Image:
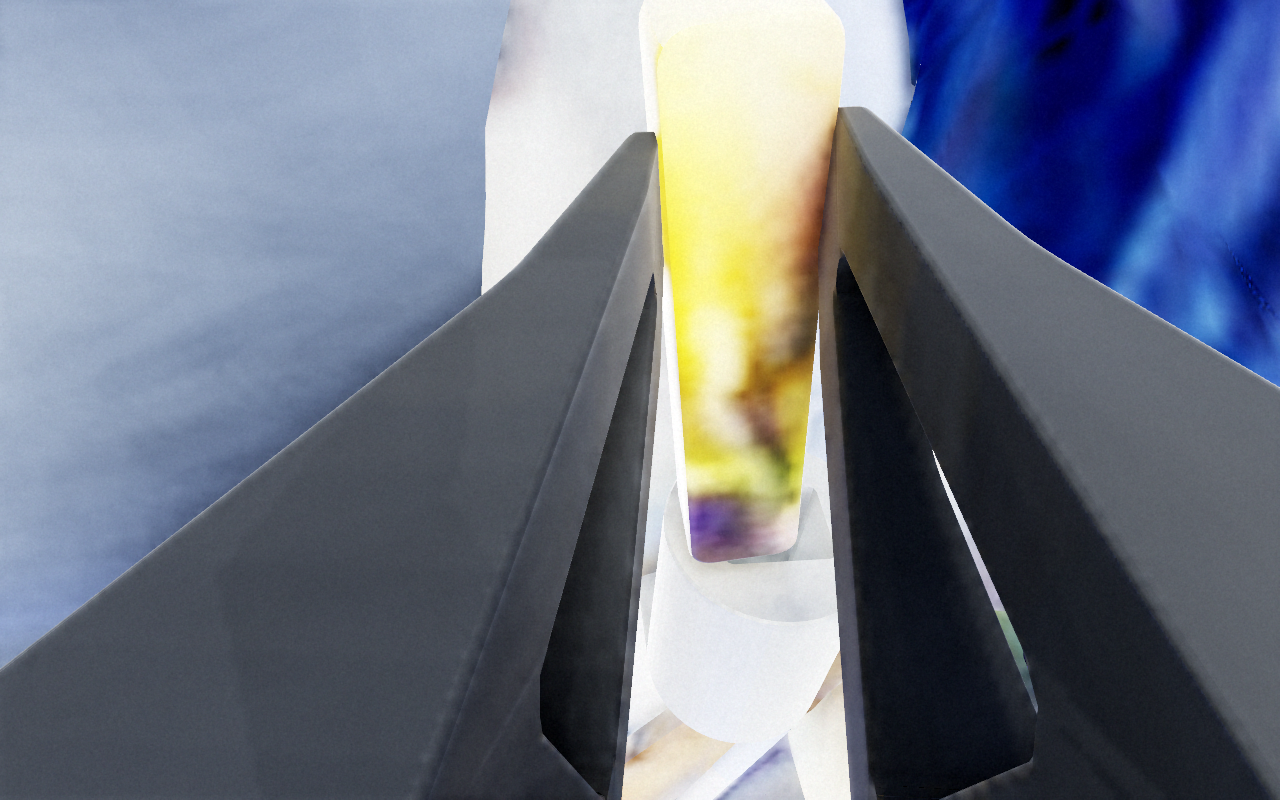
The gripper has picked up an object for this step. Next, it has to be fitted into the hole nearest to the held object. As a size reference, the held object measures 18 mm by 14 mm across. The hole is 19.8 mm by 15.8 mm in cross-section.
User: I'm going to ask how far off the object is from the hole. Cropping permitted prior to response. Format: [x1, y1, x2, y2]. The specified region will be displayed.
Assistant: [470, 200, 940, 670]
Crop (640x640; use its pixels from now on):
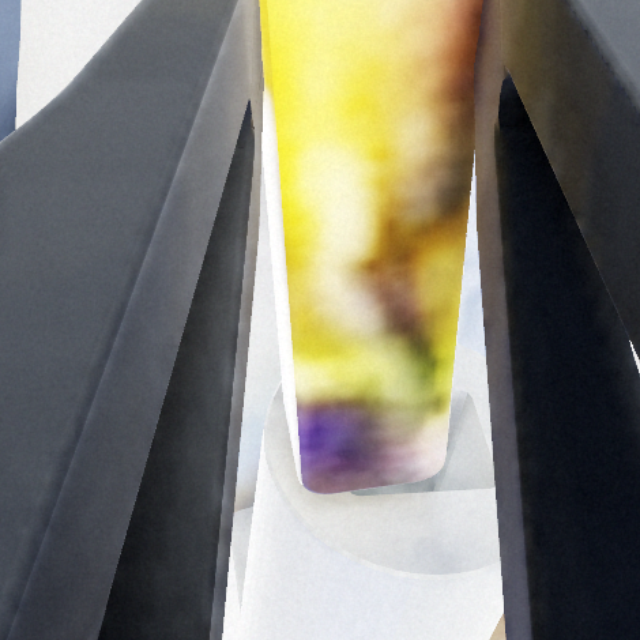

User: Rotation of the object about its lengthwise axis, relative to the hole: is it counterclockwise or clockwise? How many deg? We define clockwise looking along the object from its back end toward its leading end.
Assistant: 1° counterclockwise

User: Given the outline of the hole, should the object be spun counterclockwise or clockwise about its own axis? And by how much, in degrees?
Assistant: 1° clockwise

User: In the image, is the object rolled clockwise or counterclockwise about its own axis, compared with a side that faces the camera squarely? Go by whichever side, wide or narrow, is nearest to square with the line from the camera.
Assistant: Counterclockwise

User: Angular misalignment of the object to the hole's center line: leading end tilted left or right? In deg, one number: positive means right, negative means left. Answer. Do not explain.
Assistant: 8

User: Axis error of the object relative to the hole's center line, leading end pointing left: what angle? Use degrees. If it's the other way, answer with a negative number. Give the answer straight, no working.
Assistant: -8

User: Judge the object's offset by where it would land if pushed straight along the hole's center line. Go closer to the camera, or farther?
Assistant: Farther.

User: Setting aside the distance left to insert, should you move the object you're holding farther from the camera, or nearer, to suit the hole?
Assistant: Farther

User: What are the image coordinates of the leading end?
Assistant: (362, 445)

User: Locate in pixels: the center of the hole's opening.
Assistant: (412, 440)

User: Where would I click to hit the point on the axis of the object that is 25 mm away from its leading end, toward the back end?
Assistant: (362, 311)

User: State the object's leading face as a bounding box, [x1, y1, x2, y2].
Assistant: [290, 393, 439, 501]

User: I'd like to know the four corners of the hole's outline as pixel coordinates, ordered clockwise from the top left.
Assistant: (328, 396), (469, 389), (501, 488), (348, 496)

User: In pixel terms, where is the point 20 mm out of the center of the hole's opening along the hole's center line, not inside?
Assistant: (441, 342)

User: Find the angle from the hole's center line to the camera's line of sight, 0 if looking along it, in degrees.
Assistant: 37

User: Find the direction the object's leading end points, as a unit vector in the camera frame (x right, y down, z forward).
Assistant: [0.09, 0.71, 0.70]

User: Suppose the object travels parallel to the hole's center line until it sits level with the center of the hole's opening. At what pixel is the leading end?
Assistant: (357, 464)
